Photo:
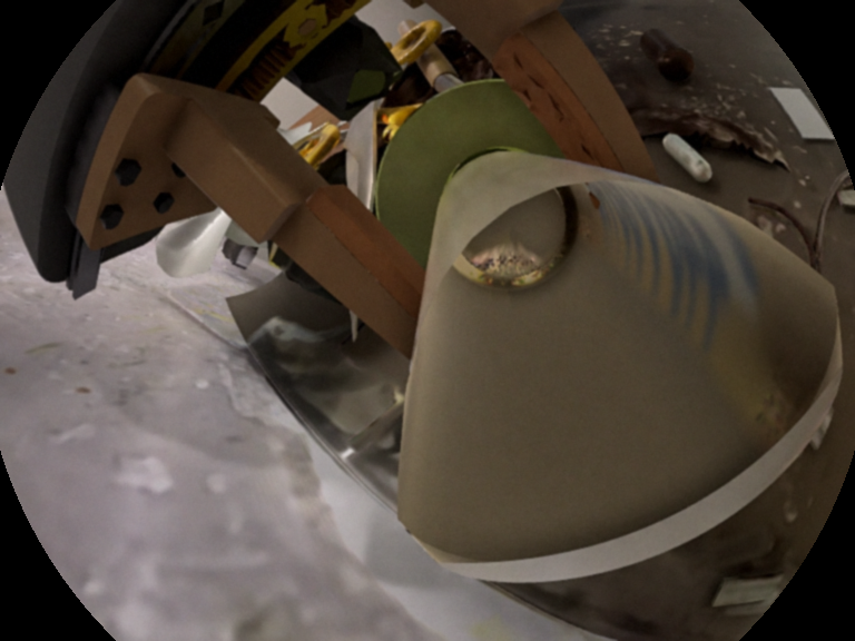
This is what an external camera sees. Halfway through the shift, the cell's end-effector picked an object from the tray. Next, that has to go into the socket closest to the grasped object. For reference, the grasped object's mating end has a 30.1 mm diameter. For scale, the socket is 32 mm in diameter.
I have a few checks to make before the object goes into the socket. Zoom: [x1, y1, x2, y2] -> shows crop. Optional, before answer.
[280, 40, 640, 400]
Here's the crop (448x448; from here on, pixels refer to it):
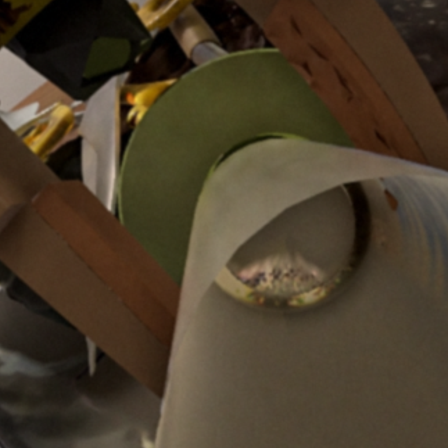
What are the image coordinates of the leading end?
(284, 227)
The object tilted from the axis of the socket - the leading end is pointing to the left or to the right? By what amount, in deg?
left, 3°
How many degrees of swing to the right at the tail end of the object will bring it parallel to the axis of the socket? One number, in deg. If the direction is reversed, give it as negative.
-3
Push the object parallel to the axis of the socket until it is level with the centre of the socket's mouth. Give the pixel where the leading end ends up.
(276, 210)
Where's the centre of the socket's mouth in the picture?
(278, 209)
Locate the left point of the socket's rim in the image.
(200, 204)
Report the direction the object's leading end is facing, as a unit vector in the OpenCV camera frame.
[0.09, -0.54, 0.84]
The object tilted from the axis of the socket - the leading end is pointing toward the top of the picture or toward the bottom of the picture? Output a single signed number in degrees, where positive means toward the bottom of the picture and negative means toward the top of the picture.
-2
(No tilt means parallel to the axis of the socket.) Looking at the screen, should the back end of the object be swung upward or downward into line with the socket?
upward
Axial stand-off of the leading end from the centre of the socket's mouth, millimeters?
Unclear from nearly end-on: about 12 to 23 mm. A look from the side would help.
